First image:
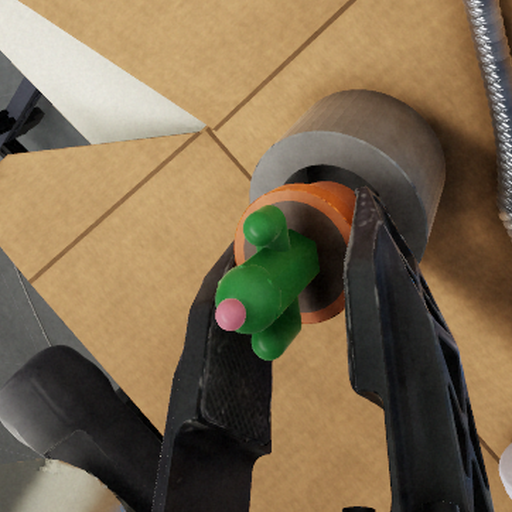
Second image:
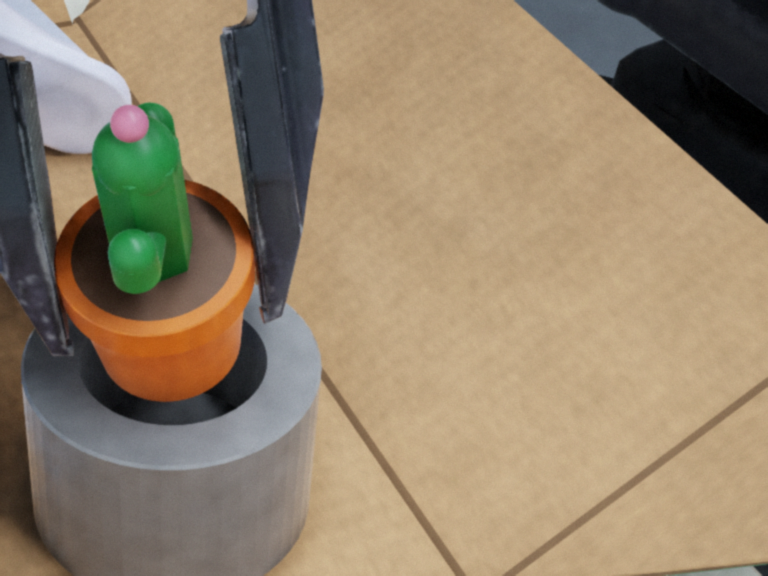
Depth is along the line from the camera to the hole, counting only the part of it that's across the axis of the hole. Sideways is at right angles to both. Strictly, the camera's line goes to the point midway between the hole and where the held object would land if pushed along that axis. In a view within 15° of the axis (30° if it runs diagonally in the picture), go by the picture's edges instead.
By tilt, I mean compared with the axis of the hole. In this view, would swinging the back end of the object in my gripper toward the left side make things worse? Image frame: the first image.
Yes
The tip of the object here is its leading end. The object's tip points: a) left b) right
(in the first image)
b
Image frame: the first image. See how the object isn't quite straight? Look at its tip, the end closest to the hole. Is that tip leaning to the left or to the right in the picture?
Right
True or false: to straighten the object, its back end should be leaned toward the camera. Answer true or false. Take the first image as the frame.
false
